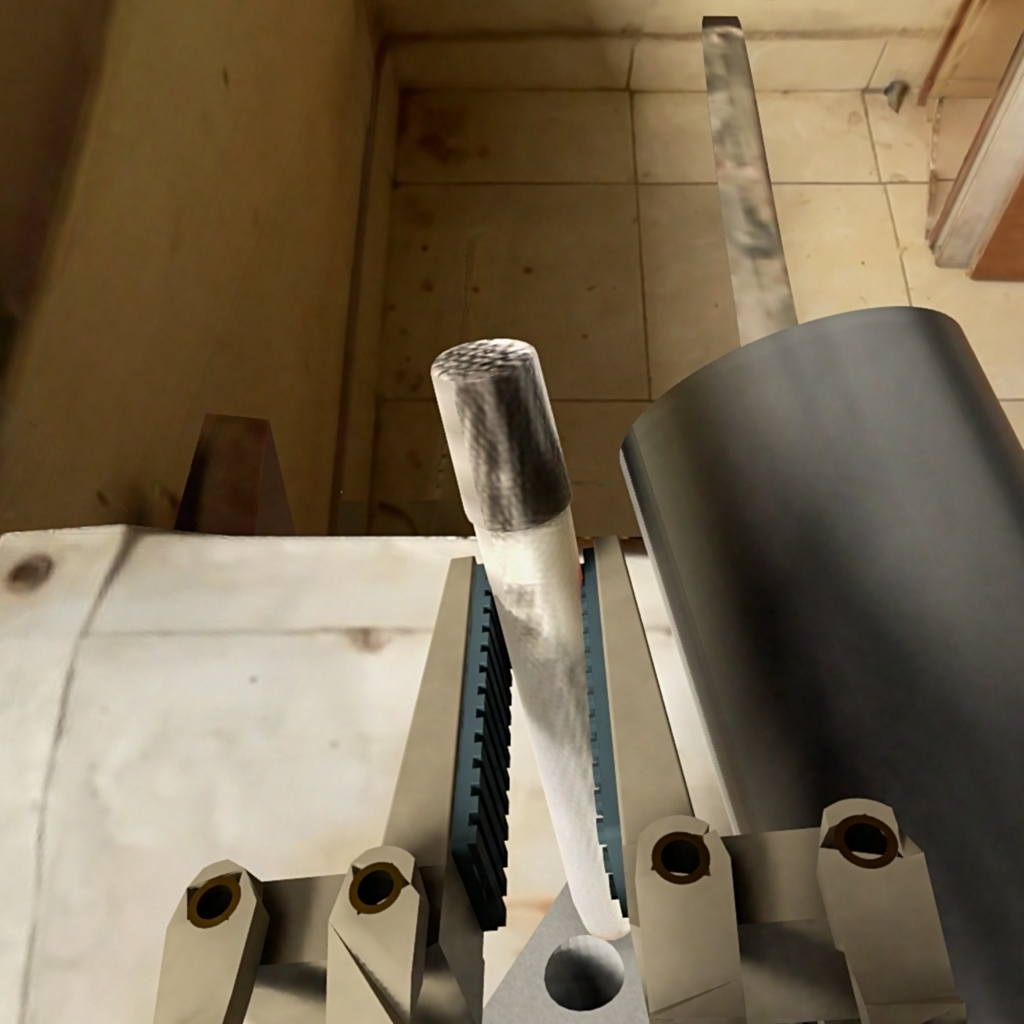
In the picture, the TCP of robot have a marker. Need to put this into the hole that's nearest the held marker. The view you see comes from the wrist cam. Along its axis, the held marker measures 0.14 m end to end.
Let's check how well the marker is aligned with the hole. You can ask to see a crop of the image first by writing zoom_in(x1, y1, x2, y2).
zoom_in(420, 634, 810, 1024)
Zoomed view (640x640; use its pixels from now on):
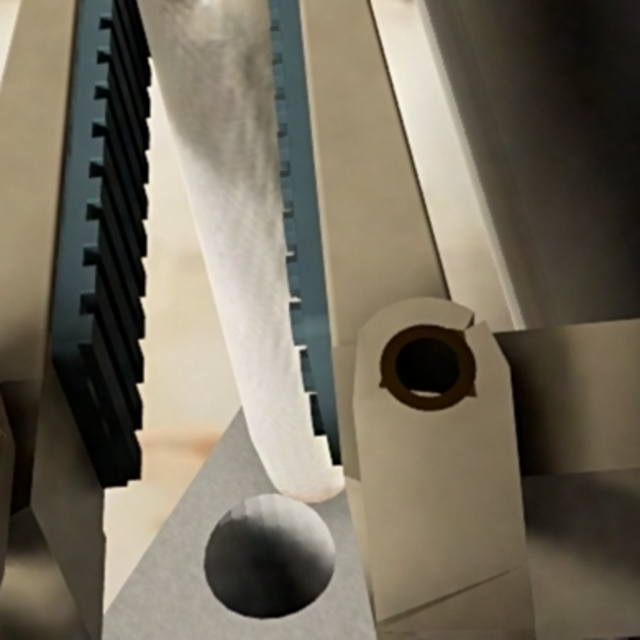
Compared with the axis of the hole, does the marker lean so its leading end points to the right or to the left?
right
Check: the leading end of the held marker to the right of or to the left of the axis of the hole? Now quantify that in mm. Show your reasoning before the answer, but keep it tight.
Leading end at [311, 460], hole at [267, 554]
Gap along the axis ≈ 3.8 mm
Pushed straight in, it lands at [314, 480]
Its miss has a component of 58.3 px to the right
Scale that way ≈ 7.29 px/mm
Offset = 58.3 / 7.29 = 8.0 mm
Answer: right, 8.0 mm
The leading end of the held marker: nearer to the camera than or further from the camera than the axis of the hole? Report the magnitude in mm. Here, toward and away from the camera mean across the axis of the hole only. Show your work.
Leading end at [311, 460], hole at [267, 554]
Gap along the axis ≈ 3.8 mm
Pushed straight in, it lands at [314, 480]
Its miss has a component of 65.2 px further from the camera
Scale that way ≈ 6.38 px/mm
Offset = 65.2 / 6.38 = 10.2 mm
Answer: further, 10.2 mm
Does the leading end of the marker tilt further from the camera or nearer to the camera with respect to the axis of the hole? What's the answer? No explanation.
further
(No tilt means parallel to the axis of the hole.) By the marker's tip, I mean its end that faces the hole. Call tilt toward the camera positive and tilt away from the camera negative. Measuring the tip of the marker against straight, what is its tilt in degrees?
-9°
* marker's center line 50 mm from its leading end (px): [258, 226]
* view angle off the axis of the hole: 38°
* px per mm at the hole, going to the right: 7.5
